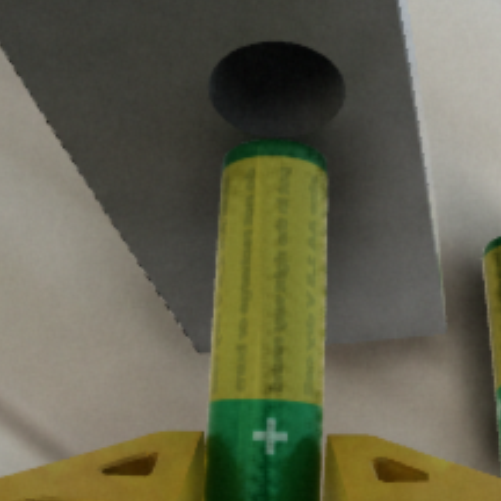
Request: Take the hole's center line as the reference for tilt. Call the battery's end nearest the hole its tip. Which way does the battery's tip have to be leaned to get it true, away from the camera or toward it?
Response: Away

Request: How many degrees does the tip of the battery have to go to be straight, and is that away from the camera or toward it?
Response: 16°, away from the camera

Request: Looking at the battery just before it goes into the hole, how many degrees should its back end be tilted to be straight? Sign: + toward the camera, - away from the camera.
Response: +16°

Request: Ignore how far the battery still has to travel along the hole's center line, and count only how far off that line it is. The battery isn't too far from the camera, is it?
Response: Yes, it is.
